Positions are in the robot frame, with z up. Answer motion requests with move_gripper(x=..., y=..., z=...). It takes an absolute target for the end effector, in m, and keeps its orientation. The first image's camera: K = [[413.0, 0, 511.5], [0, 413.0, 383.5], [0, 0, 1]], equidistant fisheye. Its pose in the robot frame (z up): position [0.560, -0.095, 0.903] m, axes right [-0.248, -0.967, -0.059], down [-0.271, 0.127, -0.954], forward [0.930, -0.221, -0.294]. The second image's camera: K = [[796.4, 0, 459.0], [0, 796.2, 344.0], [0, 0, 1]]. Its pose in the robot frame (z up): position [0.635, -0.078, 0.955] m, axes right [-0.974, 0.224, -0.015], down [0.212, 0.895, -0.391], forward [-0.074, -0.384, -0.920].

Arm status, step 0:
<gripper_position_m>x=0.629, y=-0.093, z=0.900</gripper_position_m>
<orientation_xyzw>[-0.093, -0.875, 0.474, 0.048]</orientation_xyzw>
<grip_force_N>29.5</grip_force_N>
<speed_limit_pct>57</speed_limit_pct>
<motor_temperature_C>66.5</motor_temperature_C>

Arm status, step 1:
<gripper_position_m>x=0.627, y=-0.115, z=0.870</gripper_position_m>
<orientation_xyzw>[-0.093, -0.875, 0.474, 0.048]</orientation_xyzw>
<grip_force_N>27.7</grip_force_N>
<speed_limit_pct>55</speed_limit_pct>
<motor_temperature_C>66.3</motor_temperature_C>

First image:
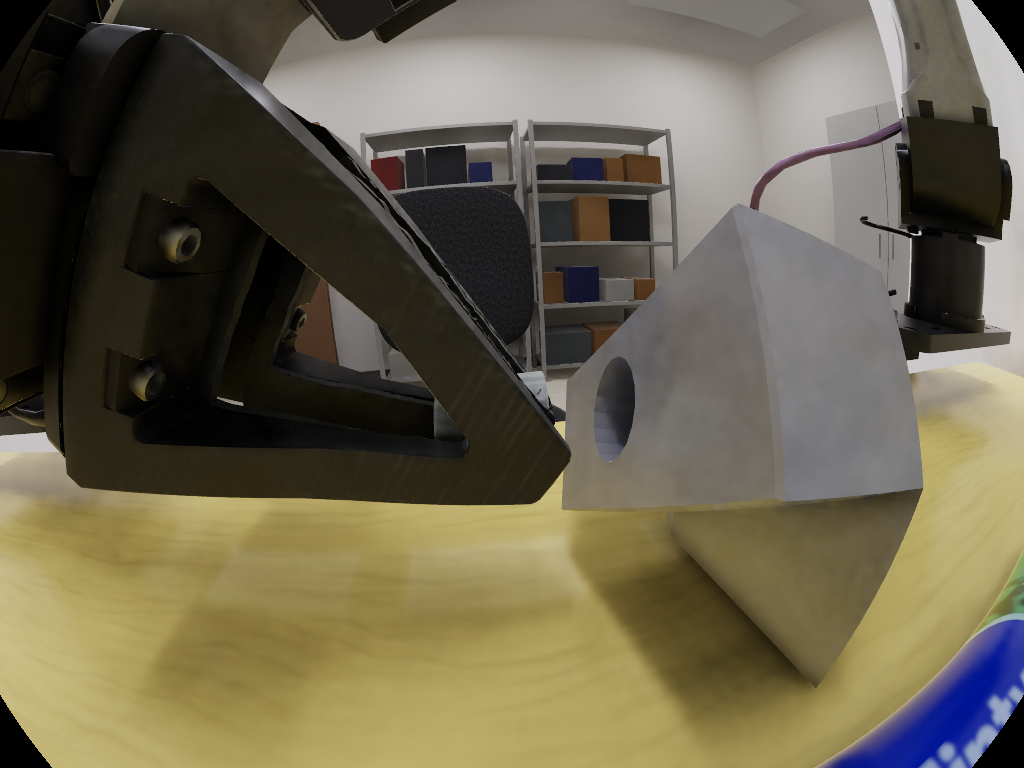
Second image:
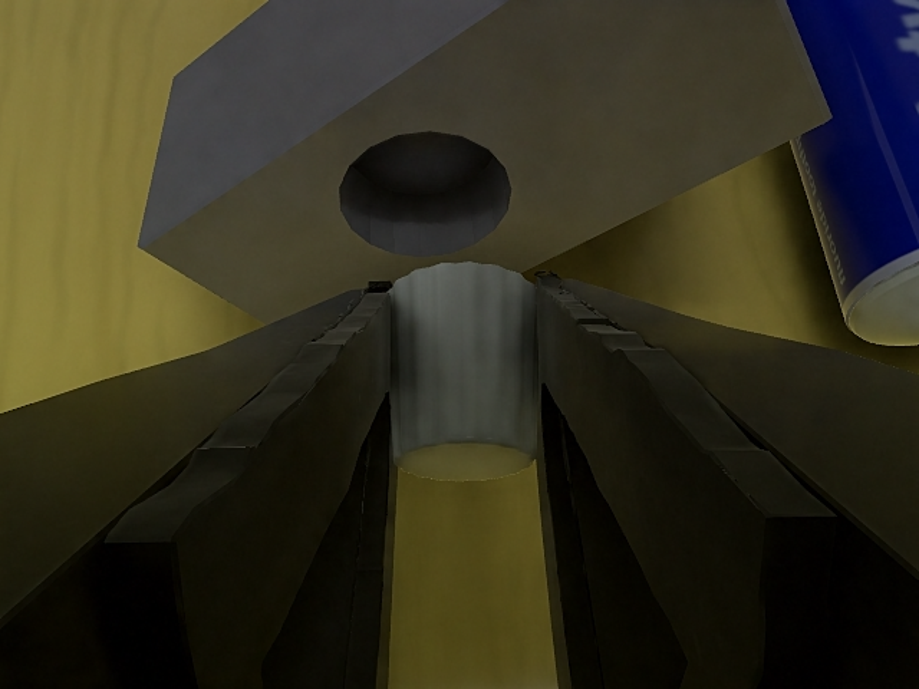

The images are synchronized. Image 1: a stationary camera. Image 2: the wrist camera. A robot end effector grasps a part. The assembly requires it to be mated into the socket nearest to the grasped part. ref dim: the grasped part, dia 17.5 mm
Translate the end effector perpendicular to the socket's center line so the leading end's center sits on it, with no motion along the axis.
move_gripper(x=0.630, y=-0.116, z=0.872)

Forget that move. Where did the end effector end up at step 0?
x=0.629, y=-0.093, z=0.900

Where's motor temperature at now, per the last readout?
66.3 C
